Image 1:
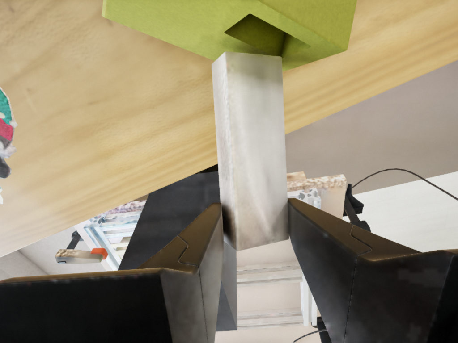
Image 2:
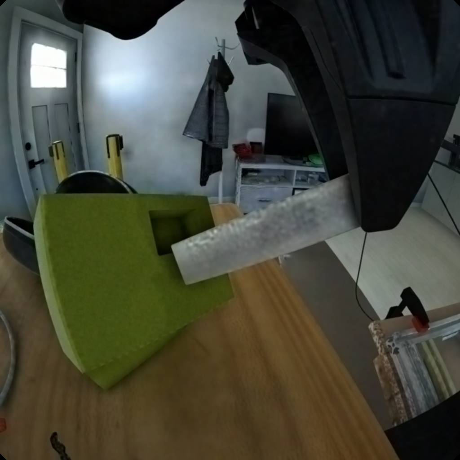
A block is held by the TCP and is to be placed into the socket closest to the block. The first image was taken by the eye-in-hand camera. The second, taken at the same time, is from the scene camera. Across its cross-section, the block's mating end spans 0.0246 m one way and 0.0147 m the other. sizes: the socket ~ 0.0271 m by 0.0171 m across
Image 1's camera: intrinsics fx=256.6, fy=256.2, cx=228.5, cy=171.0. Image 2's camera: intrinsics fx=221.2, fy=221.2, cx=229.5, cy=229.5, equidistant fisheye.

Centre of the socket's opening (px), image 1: [267, 39]
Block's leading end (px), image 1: [246, 59]
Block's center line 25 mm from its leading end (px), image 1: [249, 123]
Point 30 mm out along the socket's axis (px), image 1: [252, 122]
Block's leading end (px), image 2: [194, 258]
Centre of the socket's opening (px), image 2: [179, 229]
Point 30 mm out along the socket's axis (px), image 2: [240, 205]
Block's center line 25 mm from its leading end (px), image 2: [253, 236]
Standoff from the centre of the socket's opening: 4.2 mm
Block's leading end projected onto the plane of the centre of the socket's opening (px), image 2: [187, 259]
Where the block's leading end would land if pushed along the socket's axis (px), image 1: [247, 49]
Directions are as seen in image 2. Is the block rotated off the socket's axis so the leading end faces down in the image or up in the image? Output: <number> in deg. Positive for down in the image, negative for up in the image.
3
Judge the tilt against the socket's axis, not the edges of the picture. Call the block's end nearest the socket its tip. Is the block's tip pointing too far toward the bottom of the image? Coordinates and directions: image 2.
Yes
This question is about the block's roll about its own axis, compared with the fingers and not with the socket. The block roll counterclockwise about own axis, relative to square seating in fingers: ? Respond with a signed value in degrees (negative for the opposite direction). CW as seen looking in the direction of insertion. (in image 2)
-22
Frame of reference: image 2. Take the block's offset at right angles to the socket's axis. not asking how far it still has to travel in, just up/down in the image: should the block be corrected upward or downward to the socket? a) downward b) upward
b
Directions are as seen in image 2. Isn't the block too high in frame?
No
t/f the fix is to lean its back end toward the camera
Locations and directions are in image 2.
true
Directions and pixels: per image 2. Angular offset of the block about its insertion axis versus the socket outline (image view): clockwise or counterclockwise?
counterclockwise
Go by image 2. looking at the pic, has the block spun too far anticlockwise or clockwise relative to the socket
anticlockwise
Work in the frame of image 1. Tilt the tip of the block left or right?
Right
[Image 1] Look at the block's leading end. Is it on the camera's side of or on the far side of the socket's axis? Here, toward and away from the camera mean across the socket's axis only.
Far side
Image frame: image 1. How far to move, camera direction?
10.7 mm toward the camera.
